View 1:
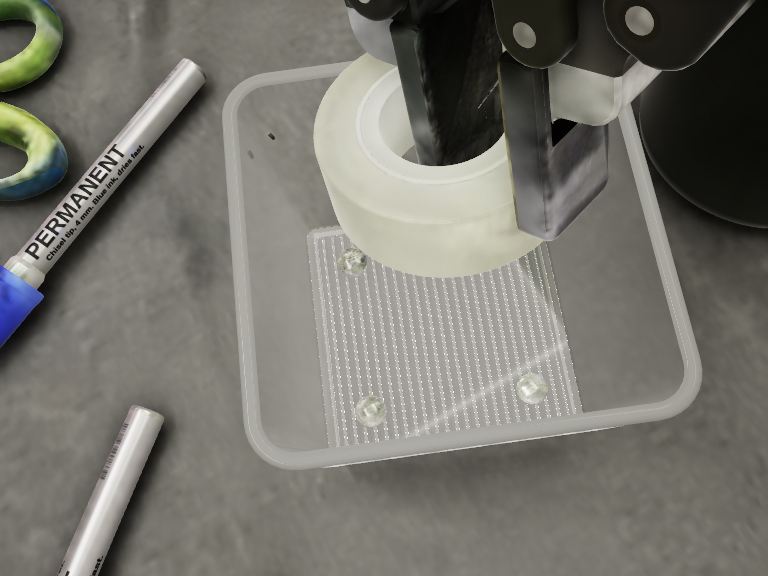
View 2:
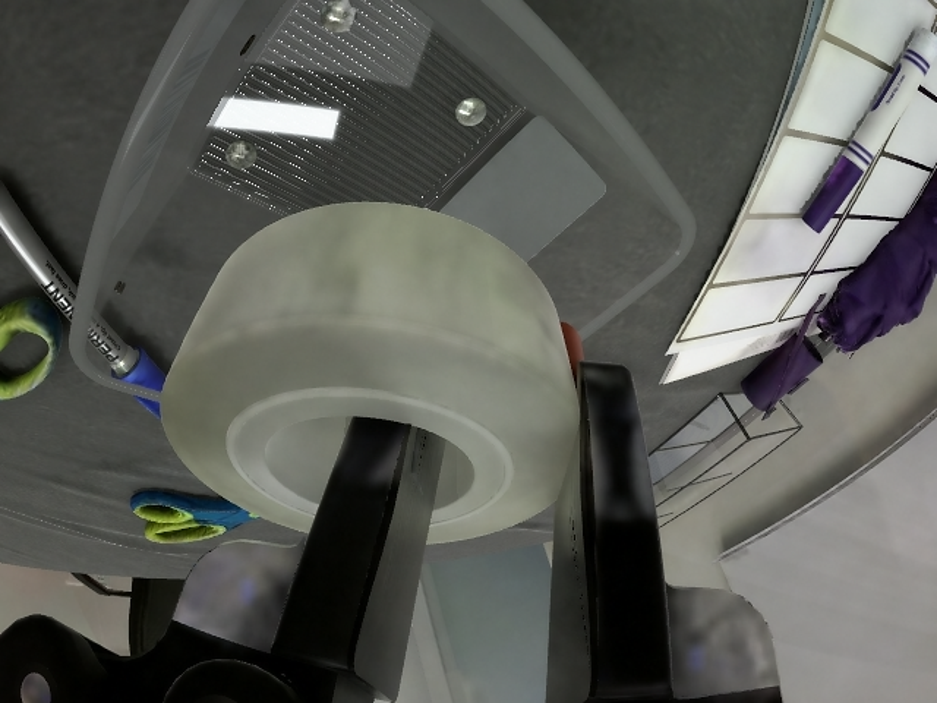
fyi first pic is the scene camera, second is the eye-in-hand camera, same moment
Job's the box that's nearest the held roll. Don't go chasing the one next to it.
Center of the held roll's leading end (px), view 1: (456, 178)
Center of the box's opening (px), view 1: (445, 229)
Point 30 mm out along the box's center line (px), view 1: (448, 169)
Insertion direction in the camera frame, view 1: [0.05, 0.34, 0.94]
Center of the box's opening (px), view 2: (383, 296)
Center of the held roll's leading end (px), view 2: (388, 358)
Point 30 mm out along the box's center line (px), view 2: (413, 447)
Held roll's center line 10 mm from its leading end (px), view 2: (382, 415)
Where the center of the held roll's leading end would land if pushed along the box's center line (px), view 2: (374, 278)
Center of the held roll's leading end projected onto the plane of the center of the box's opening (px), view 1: (453, 213)

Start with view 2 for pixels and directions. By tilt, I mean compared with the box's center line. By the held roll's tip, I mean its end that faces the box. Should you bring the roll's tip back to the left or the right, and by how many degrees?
The left, 13°

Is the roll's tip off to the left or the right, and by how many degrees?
The right, 13°

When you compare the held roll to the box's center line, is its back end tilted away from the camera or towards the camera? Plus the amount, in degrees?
6 degrees towards

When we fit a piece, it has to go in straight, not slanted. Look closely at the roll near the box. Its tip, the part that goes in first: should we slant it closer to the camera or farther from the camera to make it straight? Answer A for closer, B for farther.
A

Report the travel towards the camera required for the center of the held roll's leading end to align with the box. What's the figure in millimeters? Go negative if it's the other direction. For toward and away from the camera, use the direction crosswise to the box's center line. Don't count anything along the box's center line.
-4.7

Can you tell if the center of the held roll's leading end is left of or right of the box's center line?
Left

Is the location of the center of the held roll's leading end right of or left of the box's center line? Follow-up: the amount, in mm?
1.0 mm left
